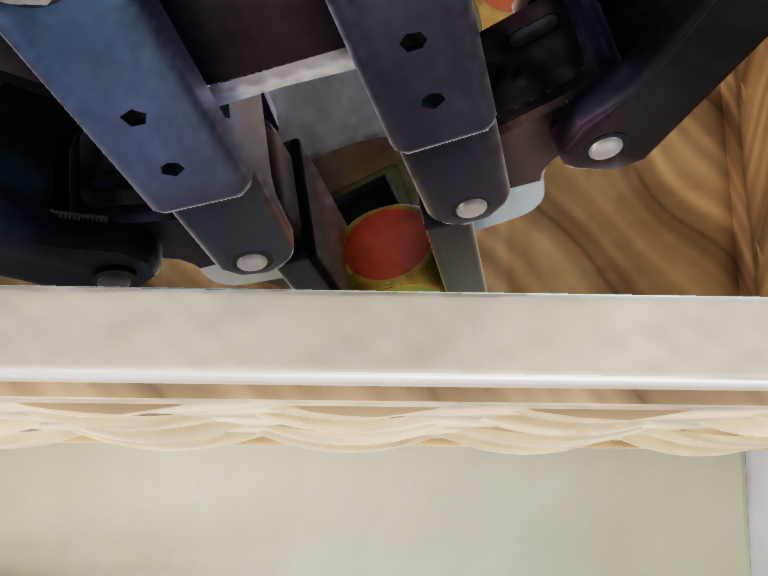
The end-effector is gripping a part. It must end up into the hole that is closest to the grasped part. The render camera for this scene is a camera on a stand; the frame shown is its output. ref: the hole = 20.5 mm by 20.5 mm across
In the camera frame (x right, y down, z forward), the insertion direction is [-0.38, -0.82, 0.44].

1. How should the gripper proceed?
Swing the part's back end 13° right and 12° away from the camera, pivoting on its leading end. Shift the part 0.0057 m left and 0.0018 m away from the camera. Then push it straight in.
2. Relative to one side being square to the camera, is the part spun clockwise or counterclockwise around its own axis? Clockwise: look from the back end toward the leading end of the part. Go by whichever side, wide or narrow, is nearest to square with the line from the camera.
Counterclockwise
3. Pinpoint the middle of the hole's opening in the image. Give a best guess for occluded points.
(353, 219)
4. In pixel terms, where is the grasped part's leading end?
(393, 236)
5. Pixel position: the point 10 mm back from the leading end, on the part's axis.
(399, 275)
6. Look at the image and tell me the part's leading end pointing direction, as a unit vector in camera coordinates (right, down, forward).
[-0.12, -0.79, 0.60]
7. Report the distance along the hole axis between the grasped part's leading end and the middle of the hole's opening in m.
0.0085 m
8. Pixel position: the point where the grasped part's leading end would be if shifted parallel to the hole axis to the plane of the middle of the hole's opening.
(377, 203)
